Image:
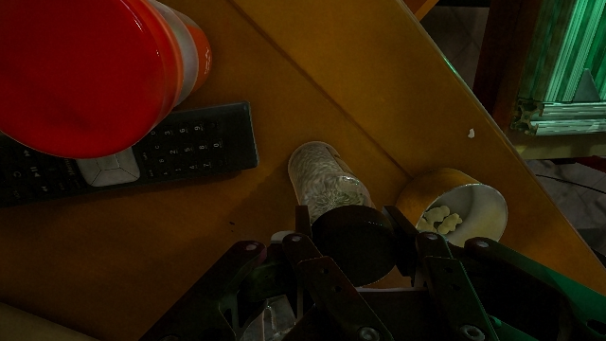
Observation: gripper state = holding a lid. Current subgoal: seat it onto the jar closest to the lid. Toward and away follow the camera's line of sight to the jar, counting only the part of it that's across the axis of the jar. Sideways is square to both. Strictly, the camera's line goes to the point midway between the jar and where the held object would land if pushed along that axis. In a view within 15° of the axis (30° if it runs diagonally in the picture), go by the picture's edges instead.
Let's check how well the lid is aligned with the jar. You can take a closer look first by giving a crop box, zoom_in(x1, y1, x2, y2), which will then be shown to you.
zoom_in(270, 130, 460, 320)
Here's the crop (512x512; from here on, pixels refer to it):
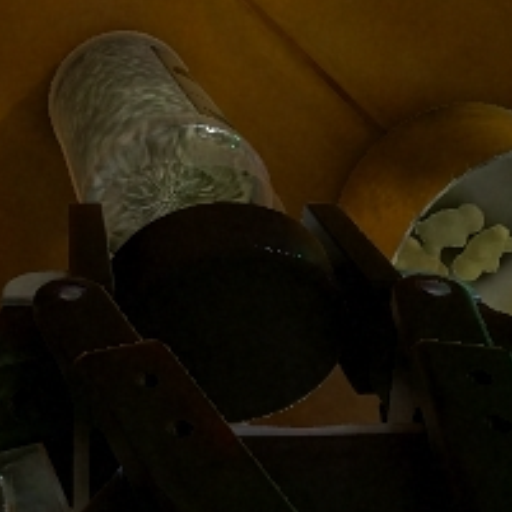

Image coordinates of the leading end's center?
(215, 294)

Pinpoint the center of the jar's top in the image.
(181, 215)

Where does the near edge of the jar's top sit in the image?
(141, 139)

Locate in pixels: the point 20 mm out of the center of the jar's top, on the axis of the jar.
(207, 264)

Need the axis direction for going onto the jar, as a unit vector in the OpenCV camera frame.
[-0.16, -0.38, 0.91]

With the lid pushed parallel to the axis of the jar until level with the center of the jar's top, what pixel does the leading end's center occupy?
(175, 218)

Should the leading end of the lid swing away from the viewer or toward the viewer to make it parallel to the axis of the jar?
away

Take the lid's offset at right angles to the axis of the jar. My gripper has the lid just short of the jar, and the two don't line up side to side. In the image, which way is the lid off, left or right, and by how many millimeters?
Left, 1.4 mm

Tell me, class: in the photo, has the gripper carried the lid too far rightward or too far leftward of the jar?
It has carried it too far leftward.

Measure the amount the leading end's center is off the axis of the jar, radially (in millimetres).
1.4 mm
